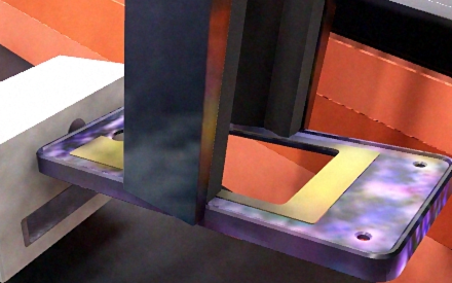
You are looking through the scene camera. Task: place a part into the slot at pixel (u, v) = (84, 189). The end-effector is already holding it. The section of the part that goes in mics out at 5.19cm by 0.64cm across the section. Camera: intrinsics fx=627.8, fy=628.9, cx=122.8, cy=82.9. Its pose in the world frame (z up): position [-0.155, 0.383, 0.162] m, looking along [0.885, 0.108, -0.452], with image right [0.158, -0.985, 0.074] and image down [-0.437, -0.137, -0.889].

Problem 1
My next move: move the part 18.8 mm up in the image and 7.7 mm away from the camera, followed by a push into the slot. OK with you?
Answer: Not yet. That move goes the wrong way. Tilt the part's rear end 4 degrees away from the camera, pivoting on its leading end. Shift the part 18.8 mm down in the image and 7.7 mm away from the camera. Then guide it straight in.

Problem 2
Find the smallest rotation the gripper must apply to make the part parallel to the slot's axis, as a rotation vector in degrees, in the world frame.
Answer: [1, 0, 4]

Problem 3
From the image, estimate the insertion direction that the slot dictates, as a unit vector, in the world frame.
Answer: [0.44, 0.87, -0.21]

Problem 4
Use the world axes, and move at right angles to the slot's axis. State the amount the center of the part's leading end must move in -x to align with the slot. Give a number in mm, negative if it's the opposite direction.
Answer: 5.5
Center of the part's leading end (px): (89, 131)
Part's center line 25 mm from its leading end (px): (150, 146)
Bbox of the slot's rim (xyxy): [25, 144, 132, 243]
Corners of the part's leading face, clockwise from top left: (32, 150), (135, 98), (137, 115), (35, 170)
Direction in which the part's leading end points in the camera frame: [-0.76, -0.13, 0.64]
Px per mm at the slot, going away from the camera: 1.8
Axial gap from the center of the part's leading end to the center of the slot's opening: 1.7 mm
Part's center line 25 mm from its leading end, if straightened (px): (153, 145)
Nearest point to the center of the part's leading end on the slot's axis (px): (88, 190)
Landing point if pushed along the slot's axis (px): (85, 130)
